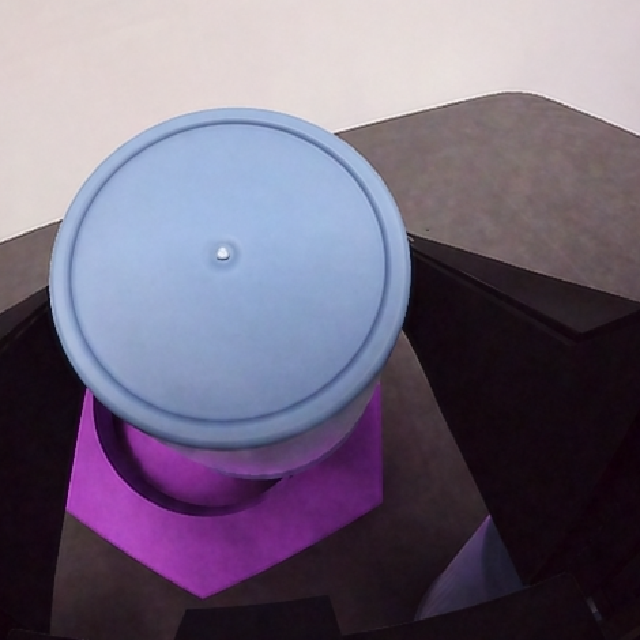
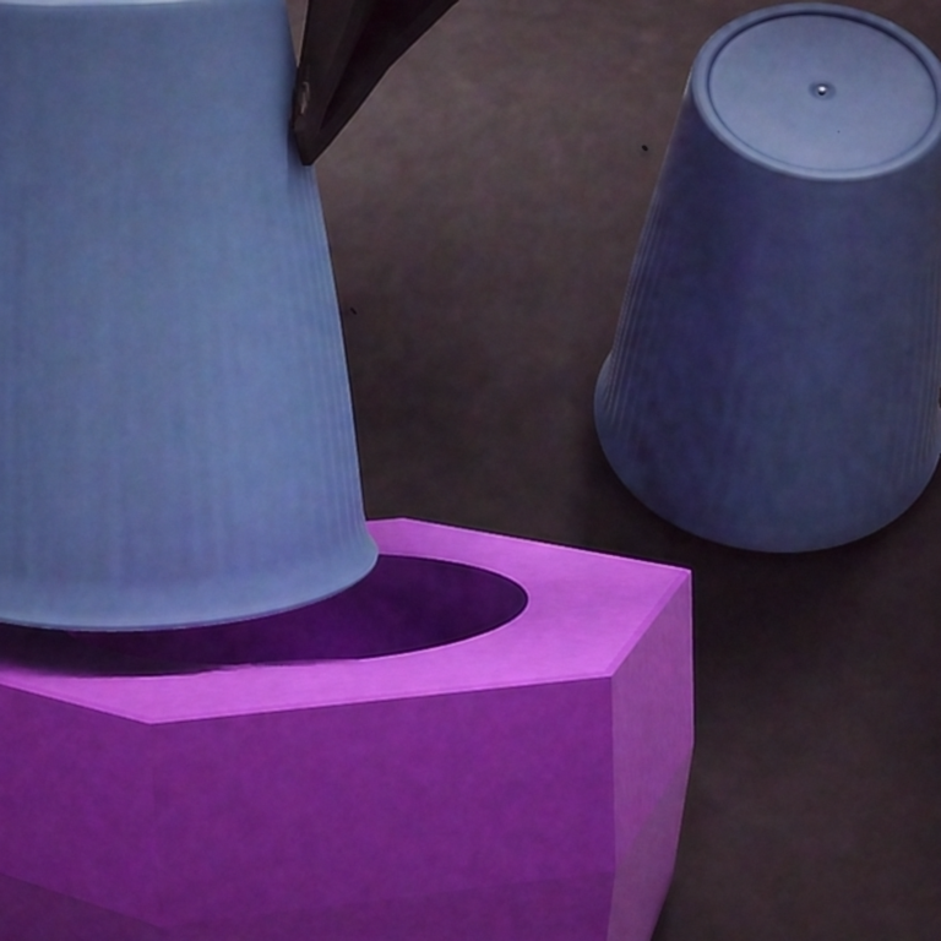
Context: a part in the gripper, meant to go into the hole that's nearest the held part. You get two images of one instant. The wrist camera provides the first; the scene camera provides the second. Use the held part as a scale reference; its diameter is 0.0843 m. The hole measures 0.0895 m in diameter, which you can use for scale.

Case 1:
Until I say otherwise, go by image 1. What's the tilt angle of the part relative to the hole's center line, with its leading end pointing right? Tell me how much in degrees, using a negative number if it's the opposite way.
1.1

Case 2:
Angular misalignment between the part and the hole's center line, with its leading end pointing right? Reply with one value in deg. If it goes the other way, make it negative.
1.1

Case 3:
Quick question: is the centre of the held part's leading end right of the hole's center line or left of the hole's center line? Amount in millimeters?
22 mm right

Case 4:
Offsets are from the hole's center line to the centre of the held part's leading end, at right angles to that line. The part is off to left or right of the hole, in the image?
Right

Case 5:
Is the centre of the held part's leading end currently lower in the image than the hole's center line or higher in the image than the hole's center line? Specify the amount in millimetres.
15 mm higher

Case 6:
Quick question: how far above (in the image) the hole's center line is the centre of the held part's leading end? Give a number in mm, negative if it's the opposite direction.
15

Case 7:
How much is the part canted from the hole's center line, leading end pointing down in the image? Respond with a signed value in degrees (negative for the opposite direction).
2.7

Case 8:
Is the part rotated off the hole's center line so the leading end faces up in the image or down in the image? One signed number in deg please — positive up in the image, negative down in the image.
-2.7
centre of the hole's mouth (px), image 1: [200, 404]
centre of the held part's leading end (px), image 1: [258, 364]
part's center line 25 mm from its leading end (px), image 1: [254, 353]
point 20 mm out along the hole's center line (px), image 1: [192, 403]
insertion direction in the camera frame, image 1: [-0.01, 0.34, 0.94]
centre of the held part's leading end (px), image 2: [153, 566]
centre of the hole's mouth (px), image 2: [294, 604]
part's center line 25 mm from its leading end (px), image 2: [147, 437]
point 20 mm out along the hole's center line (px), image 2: [290, 502]
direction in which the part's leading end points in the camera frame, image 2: [0.02, 0.97, 0.24]
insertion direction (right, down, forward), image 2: [0.03, 0.98, 0.19]
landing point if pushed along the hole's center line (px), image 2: [156, 620]
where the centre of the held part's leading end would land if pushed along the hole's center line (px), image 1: [259, 367]

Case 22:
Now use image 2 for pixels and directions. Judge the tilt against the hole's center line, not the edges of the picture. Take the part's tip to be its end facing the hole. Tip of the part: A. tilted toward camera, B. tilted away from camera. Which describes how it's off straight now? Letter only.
B

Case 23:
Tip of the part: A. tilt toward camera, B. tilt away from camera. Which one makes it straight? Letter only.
A
